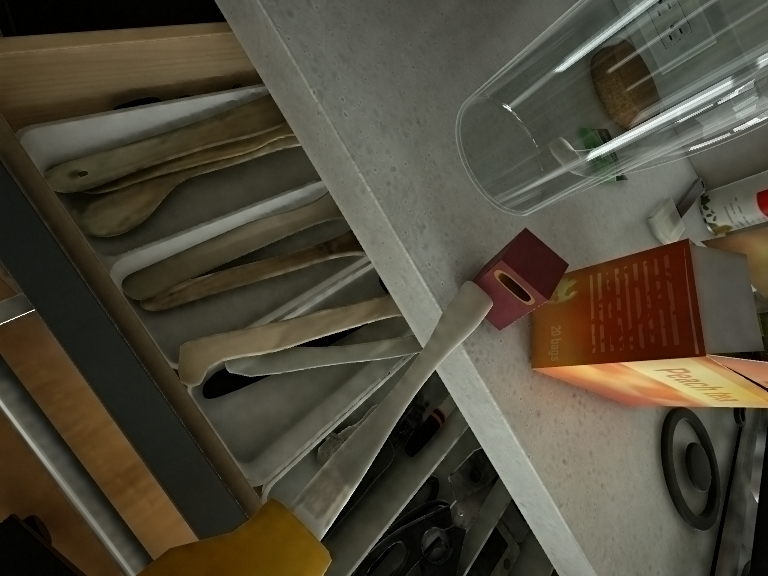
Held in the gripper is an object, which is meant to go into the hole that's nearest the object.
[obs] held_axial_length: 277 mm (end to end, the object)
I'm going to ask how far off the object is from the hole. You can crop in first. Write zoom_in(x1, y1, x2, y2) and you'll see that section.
zoom_in(400, 180, 590, 370)
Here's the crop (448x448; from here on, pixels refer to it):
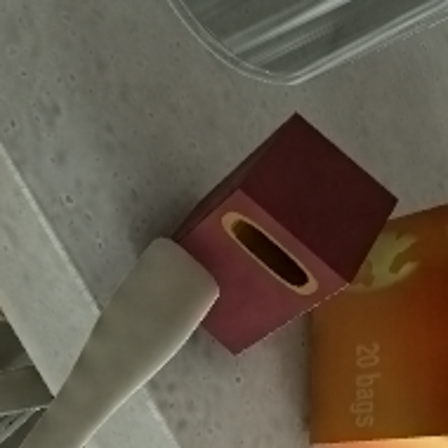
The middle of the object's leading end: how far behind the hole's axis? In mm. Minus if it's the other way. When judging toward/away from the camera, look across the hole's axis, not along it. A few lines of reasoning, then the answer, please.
Leading end at (189, 262), hole at (269, 253)
Gap along the axis ≈ 5.8 mm
Pushed straight in, it lands at (199, 249)
Its miss has a component of 35.3 px away from the viewer
Scale that way ≈ 2.75 px/mm
Offset = 35.3 / 2.75 = 12.8 mm
=> 12.8
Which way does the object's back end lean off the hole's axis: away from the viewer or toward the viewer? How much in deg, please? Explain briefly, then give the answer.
Leading end at (189, 262)
50 mm back along its center line: (103, 377)
If it were straight, that would be at (94, 387)
The difference has a component of 12.3 px toward the viewer
At about 2.4 px/mm, that's 12.3 / 2.4 = 5.1 mm
Its back end leans asin(5.1 / 50) = 6° that way, so its leading end points away from the viewer
=> 6° toward
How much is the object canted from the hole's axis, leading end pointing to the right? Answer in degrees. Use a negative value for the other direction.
-1
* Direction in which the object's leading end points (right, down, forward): [0.56, -0.53, 0.64]
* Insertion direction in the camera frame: [0.59, -0.58, 0.56]
